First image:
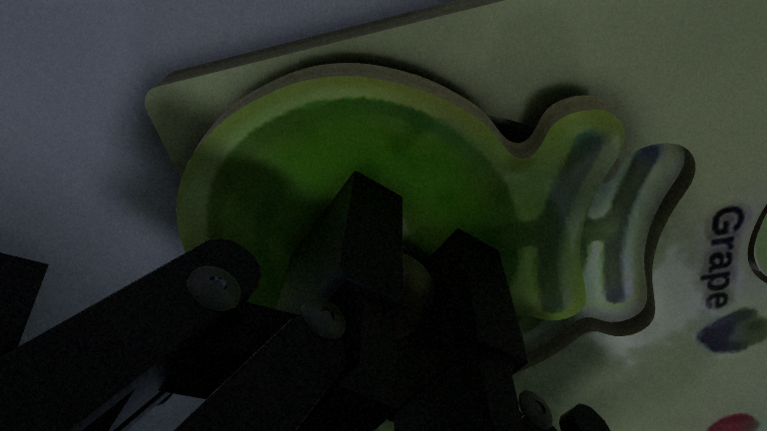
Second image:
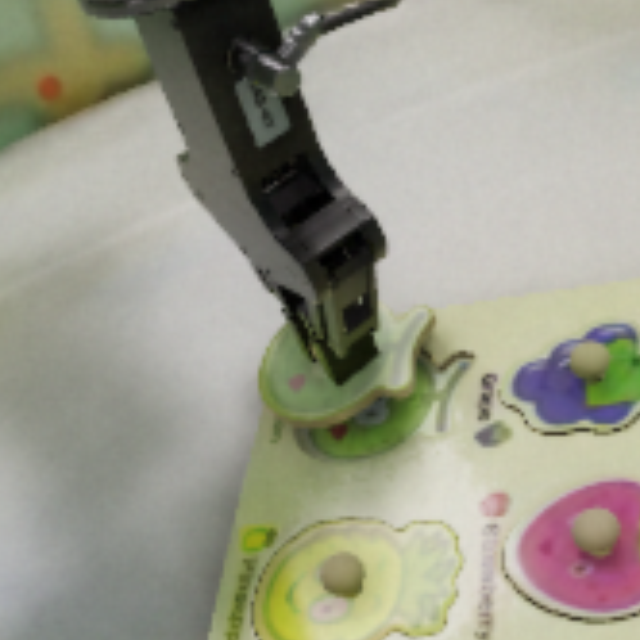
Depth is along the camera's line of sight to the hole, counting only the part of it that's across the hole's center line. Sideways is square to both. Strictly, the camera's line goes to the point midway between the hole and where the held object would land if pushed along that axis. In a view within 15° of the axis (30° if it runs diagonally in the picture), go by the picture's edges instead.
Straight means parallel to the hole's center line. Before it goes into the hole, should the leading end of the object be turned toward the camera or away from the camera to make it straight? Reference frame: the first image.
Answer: away
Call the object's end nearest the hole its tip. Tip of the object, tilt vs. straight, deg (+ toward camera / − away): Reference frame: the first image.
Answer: 6°
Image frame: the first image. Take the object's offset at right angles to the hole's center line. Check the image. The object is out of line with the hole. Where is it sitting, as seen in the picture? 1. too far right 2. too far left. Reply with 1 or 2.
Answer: 2
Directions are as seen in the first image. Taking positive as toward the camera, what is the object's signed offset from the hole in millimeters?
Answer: +13 mm
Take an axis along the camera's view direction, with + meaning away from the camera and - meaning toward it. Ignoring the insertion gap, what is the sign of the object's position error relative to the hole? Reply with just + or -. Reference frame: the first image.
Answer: -
